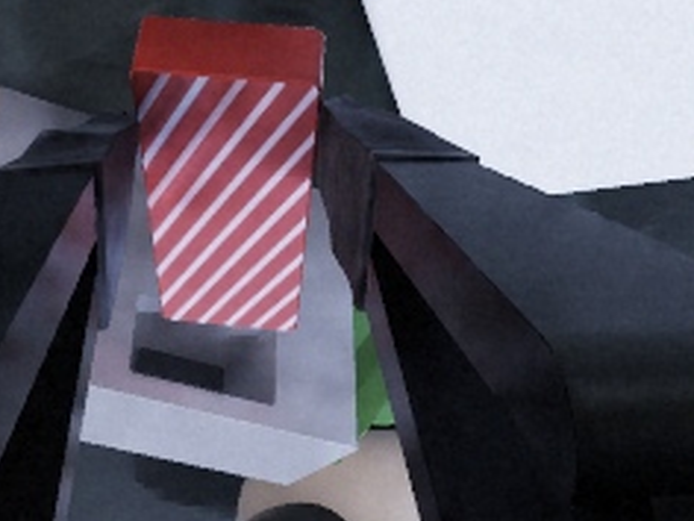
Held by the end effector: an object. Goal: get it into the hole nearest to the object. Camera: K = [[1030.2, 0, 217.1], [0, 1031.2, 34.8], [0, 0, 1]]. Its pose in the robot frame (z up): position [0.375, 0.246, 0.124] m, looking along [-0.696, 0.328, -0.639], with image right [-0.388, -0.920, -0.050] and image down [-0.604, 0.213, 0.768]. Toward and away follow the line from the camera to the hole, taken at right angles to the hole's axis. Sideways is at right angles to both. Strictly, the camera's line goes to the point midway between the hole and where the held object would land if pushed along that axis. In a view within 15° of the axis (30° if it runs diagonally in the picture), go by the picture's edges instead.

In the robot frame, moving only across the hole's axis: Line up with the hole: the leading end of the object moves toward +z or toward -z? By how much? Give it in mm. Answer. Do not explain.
5.7 mm +z

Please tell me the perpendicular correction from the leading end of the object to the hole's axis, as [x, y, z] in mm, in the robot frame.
[-0.2, -0.2, 5.7]

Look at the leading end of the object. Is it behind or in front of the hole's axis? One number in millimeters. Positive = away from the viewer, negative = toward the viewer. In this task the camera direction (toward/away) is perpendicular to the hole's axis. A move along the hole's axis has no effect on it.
3.9

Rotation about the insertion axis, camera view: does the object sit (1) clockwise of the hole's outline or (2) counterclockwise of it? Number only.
1

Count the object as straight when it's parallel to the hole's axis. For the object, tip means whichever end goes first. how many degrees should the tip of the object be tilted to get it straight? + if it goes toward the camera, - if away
+20°

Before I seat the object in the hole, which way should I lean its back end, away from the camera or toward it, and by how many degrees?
Away from the camera, by 20 degrees.

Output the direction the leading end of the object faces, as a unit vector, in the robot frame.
[-0.93, 0.37, 0.00]

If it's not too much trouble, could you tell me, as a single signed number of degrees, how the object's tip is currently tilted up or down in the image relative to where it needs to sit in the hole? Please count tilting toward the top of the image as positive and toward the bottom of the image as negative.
-19°

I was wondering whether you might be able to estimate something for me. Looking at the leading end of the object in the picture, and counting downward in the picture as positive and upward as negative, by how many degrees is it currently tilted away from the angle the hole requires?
+19°

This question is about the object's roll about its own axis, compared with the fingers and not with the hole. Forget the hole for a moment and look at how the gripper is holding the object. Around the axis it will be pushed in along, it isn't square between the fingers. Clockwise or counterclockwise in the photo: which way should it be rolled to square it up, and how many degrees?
counterclockwise, 7 degrees
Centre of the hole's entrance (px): (206, 350)
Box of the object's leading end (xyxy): [162, 271, 299, 333]
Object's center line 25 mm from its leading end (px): (230, 237)
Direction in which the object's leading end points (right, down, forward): [0.02, 0.64, 0.77]
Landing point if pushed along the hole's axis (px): (206, 321)
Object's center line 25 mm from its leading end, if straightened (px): (298, 247)
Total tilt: 28°
